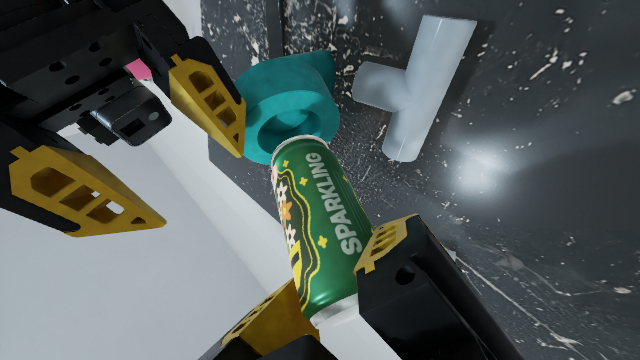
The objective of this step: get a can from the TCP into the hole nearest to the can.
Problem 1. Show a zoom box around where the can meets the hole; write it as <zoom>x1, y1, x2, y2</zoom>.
<zoom>130, 70, 420, 360</zoom>
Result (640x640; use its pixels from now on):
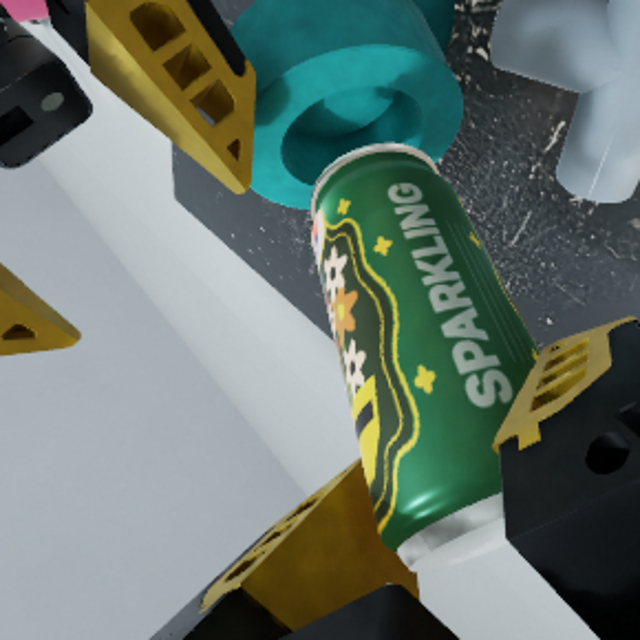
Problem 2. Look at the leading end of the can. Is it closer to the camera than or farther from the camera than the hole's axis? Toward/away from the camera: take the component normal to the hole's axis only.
farther
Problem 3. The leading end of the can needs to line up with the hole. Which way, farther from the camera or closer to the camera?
closer
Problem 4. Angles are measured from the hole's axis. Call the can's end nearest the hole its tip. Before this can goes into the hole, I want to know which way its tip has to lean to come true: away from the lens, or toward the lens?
Toward the lens
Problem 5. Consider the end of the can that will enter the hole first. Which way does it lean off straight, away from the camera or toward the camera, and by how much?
Away from the camera, 13°
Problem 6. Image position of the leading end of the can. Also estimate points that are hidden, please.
(377, 197)
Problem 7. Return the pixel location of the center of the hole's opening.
(356, 143)
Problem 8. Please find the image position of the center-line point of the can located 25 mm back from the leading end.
(394, 243)
